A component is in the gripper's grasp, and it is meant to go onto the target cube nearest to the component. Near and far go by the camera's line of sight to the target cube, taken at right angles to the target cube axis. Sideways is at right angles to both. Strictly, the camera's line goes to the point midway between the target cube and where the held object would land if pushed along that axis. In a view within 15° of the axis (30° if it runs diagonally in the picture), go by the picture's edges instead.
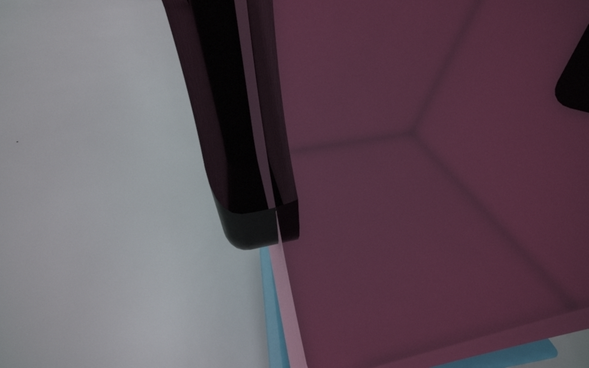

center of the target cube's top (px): (375, 240)
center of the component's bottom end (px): (374, 214)
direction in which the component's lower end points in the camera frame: [0.02, 0.67, 0.75]
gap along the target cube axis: 5.7 mm
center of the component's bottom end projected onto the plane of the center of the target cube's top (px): (367, 225)

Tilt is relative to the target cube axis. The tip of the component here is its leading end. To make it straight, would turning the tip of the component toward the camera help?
Yes

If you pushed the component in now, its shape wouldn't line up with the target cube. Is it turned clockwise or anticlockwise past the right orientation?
It's turned anticlockwise past it.

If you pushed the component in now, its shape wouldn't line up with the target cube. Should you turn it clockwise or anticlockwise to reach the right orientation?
Turn it clockwise.

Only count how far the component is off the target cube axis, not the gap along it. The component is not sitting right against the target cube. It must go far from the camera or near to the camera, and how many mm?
Near to the camera, by 2.9 mm.

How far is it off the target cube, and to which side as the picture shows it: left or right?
4.0 mm to the left

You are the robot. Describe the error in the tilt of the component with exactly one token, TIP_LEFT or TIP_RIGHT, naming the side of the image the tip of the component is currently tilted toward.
TIP_RIGHT

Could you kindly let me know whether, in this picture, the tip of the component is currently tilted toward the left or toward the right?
The tip is tilted toward the right.
